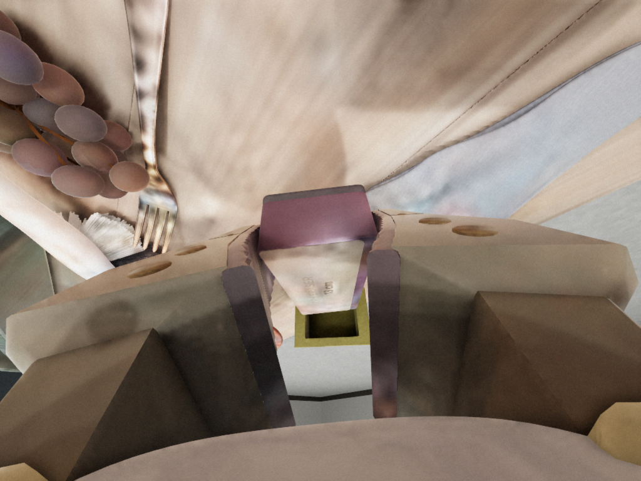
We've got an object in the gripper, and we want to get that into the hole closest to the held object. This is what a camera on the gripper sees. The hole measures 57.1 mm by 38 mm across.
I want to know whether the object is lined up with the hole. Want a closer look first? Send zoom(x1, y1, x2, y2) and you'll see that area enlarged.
zoom(260, 180, 440, 360)
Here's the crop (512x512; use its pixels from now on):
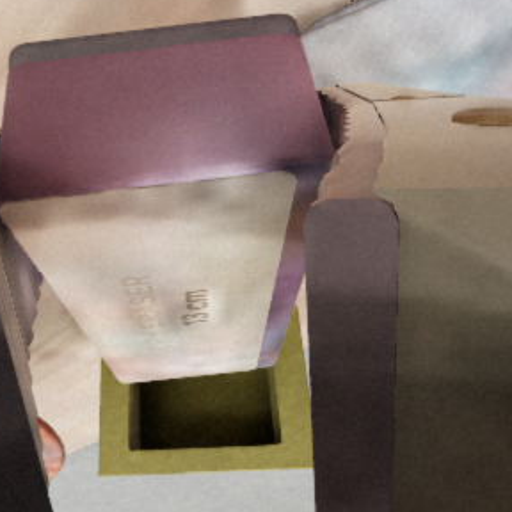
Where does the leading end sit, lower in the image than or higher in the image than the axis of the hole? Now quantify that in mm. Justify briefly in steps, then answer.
Leading end at (192, 326), hole at (202, 393)
Gap along the axis ≈ 26.1 mm
Pushed straight in, it lands at (195, 339)
Its miss has a component of 53.9 px toward the top of the picture
Scale that way ≈ 2.67 px/mm
Offset = 53.9 / 2.67 = 20.2 mm
Final answer: Higher, 20.2 mm
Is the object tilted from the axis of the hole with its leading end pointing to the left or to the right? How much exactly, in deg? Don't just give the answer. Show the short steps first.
Leading end at (192, 326)
50 mm back along its center line: (184, 274)
If it were straight, that would be at (183, 292)
The difference has a component of 0.9 px to the right
At about 3.55 px/mm, that's 0.9 / 3.55 = 0.3 mm
Its back end leans asin(0.3 / 50) = 0° that way
Final answer: 0°
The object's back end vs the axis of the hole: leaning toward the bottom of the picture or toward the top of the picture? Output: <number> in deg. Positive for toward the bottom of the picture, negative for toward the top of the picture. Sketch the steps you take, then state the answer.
Leading end at (192, 326)
50 mm back along its center line: (184, 274)
If it were straight, that would be at (183, 292)
The difference has a component of 19.0 px toward the top of the picture
At about 3.5 px/mm, that's 19.0 / 3.5 = 5.4 mm
Its back end leans asin(5.4 / 50) = 6° that way, so its leading end points toward the bottom of the picture
Final answer: -6
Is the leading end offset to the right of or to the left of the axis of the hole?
Left
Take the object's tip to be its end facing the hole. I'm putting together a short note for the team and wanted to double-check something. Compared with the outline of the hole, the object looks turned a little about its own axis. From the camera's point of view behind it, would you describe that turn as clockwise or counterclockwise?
Counterclockwise
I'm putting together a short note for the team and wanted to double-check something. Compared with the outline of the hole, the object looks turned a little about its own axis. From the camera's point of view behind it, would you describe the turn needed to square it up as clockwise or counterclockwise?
Clockwise
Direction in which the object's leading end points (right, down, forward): [0.07, 0.53, 0.84]
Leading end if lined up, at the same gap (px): (199, 386)
